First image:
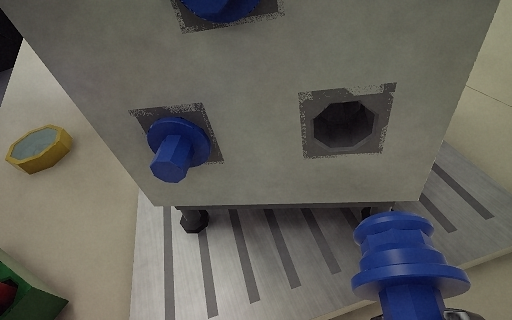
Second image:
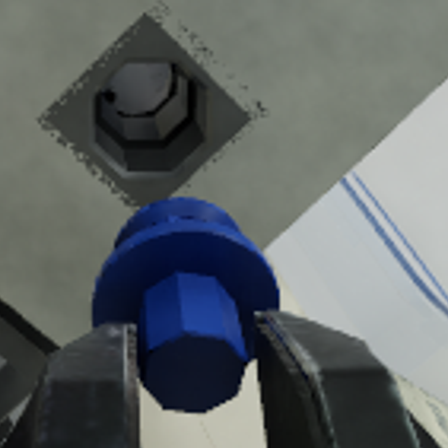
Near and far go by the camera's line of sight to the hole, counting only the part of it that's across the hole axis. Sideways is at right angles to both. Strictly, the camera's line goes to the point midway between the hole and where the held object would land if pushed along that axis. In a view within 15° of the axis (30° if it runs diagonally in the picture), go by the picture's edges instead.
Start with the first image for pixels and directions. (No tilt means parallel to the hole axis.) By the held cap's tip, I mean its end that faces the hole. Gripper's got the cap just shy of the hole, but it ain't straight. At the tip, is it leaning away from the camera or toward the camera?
Toward
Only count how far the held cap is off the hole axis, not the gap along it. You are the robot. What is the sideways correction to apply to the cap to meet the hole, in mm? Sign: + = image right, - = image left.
-6 mm
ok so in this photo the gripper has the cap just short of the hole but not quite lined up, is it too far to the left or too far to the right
too far to the right
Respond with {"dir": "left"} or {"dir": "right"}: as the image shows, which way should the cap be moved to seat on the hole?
{"dir": "left"}
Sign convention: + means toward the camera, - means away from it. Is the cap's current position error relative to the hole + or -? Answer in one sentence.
The error is -.
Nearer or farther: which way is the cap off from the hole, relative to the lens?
Farther
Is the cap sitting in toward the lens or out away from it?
out
